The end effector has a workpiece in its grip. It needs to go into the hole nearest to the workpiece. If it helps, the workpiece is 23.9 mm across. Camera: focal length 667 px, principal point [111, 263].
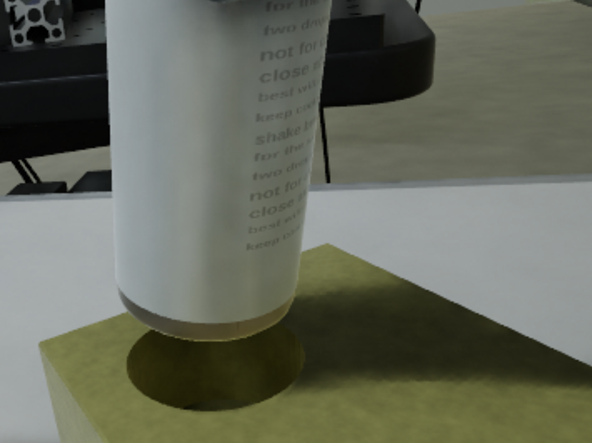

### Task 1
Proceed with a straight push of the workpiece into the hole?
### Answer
Not yet. Tilt the workpiece's top 7 degrees left and 4 degrees away from the camera, pivoting on its lower end. Then push it straight in.

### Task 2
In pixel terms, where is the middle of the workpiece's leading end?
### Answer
[204, 295]

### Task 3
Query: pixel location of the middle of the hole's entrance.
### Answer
[213, 355]

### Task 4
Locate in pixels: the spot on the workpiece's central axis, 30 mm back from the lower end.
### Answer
[212, 74]

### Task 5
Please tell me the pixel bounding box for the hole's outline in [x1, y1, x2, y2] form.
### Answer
[126, 311, 304, 410]

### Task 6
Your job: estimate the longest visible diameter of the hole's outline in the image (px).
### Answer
178 px

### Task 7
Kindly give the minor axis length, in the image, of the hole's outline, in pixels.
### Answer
99 px

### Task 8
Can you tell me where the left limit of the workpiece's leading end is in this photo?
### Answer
[118, 295]

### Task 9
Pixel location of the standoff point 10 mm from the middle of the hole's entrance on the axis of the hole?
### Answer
[207, 293]

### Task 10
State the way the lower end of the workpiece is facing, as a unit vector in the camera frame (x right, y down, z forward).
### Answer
[0.04, 0.87, 0.50]

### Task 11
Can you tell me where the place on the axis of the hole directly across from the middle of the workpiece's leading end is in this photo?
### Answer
[207, 296]

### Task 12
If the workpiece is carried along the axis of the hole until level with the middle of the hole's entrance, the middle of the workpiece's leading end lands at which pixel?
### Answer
[209, 354]
